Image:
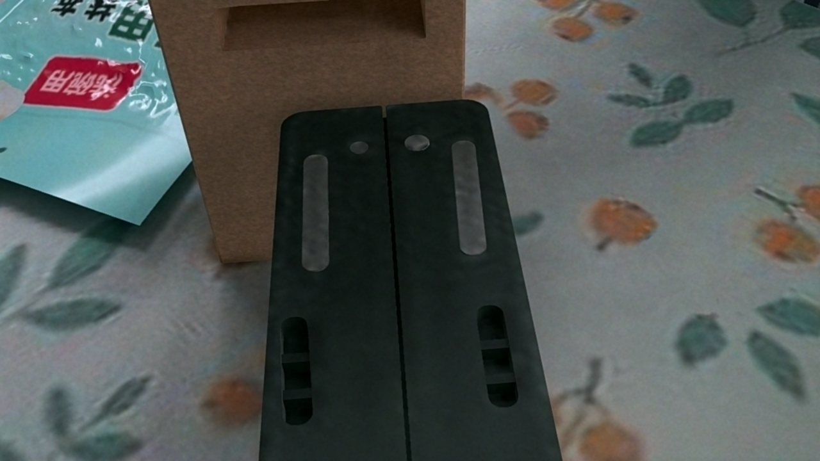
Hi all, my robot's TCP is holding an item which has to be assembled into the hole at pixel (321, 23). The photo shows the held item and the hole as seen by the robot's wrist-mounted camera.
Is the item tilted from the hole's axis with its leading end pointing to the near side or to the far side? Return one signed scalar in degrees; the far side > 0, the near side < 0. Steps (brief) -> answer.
If it were straight, the item would be seen about 38° from end-on
It's seen about 38° from end-on
Its back end leans 38 - 38 = 0°
Answer: 0
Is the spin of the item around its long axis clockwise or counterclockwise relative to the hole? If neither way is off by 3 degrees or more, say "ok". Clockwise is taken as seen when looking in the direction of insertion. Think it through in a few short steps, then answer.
Across its leading end, its midline runs from (294, 130) to (475, 116)
Matched to the hole, that would run from (293, 129) to (475, 117)
So it's rolled about 1° counterclockwise
Answer: ok
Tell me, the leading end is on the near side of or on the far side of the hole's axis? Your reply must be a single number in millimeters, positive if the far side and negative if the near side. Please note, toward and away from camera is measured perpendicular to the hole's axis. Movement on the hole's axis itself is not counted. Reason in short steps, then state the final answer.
Leading end at (385, 123), hole at (321, 23)
Gap along the axis ≈ 17.2 mm
Pushed straight in, it lands at (382, 89)
Its miss has a component of 67.7 px to the far side
Scale that way ≈ 2.78 px/mm
Offset = 67.7 / 2.78 = 24.4 mm
Answer: 24.4
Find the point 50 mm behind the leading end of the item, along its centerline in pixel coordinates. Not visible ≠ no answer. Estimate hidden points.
(393, 241)
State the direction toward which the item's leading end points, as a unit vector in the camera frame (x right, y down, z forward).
[-0.07, -0.71, 0.70]
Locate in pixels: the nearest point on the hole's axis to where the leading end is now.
(321, 56)
